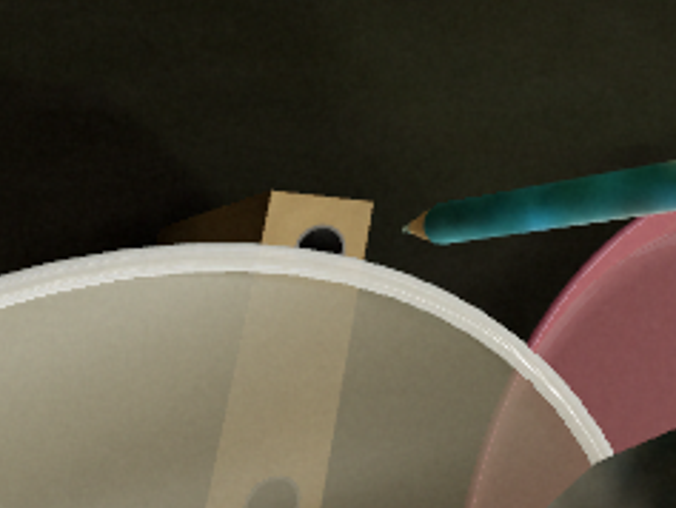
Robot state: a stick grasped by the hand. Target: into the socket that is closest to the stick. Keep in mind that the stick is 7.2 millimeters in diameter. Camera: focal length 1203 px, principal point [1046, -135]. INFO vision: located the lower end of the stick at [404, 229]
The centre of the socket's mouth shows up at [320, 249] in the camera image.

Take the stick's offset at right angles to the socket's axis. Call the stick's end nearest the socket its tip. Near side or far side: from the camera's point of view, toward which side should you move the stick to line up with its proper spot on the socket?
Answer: Near side

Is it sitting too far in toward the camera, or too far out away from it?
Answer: Too far out away from it

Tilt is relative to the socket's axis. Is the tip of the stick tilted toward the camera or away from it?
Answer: away
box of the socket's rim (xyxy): [297, 228, 342, 271]
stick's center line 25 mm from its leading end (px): [473, 218]
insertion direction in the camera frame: [-0.81, 0.30, 0.50]
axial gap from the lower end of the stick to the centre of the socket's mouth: 19.9 mm
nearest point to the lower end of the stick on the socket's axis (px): [375, 234]
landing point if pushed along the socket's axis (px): [348, 244]
